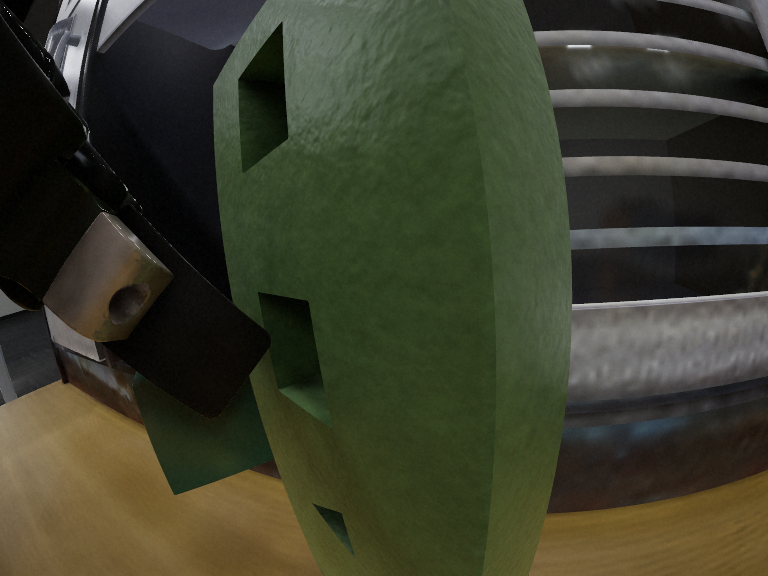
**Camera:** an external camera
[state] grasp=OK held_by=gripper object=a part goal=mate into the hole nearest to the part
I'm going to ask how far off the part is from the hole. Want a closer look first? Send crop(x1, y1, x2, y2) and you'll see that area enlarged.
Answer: crop(20, 236, 360, 576)
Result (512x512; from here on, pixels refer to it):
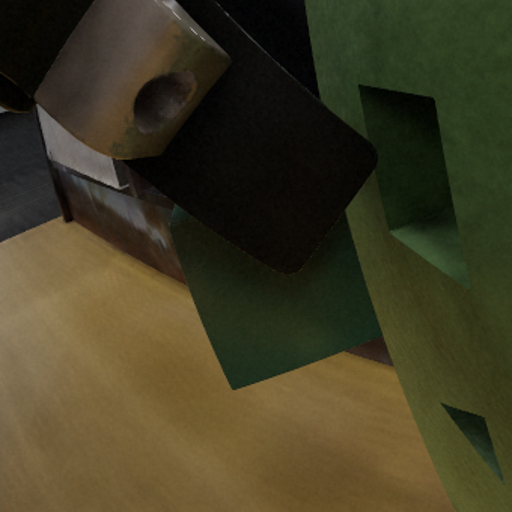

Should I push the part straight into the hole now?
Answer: No. Twist the part 8° clockwise, as seen from its tail end. Shift the part 6.2 mm toward the top of the picture and 13.9 mm to the near side. Then guide it straight in.

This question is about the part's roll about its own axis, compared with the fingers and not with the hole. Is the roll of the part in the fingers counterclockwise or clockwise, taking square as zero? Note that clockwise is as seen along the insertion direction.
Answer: Counterclockwise

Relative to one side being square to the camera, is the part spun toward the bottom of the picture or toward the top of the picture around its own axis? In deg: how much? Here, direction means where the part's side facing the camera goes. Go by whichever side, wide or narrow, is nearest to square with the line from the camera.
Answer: Down, 16°
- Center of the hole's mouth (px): (406, 179)
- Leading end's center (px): (337, 244)
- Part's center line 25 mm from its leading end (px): (197, 286)
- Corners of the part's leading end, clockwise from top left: (302, 166), (337, 180), (384, 336), (338, 290)
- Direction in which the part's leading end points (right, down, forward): [0.75, -0.17, 0.64]
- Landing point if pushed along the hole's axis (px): (393, 224)
